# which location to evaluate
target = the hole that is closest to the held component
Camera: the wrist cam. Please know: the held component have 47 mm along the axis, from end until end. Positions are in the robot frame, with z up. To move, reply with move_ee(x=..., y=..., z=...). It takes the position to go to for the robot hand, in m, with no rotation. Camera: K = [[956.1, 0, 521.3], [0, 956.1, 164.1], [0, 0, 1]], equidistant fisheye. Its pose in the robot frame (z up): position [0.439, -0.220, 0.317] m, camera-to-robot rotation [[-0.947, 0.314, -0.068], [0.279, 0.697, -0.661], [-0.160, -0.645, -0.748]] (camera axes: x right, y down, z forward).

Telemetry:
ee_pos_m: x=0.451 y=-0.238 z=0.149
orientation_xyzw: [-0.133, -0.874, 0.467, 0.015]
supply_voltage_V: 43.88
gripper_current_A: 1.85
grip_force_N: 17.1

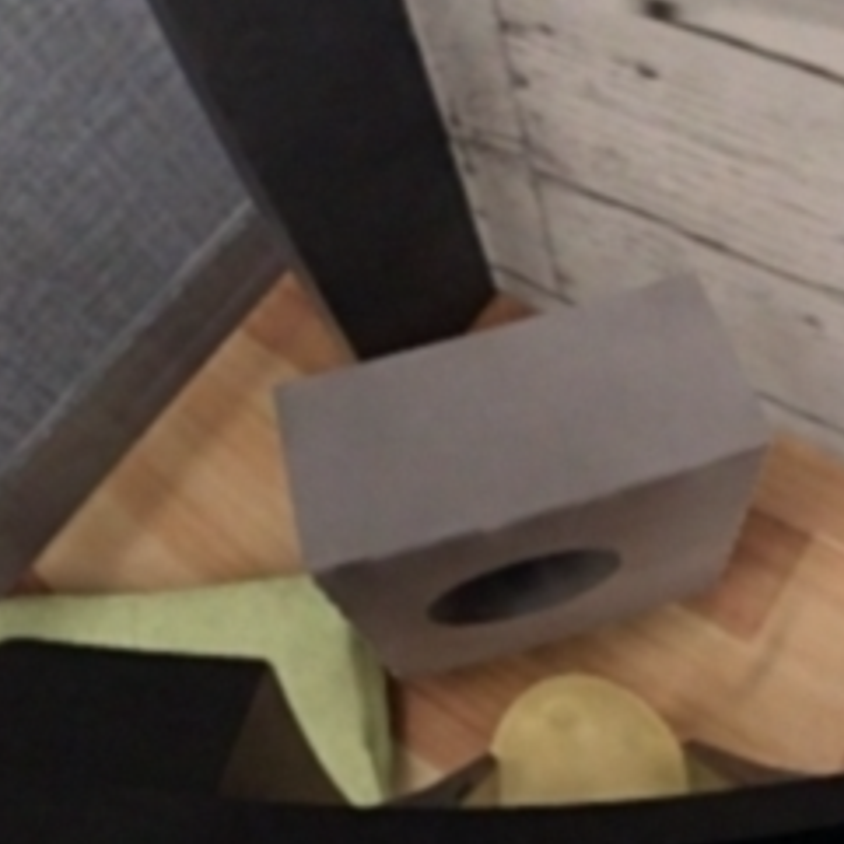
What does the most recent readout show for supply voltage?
43.88 V

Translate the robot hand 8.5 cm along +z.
move_ee(x=0.451, y=-0.238, z=0.234)
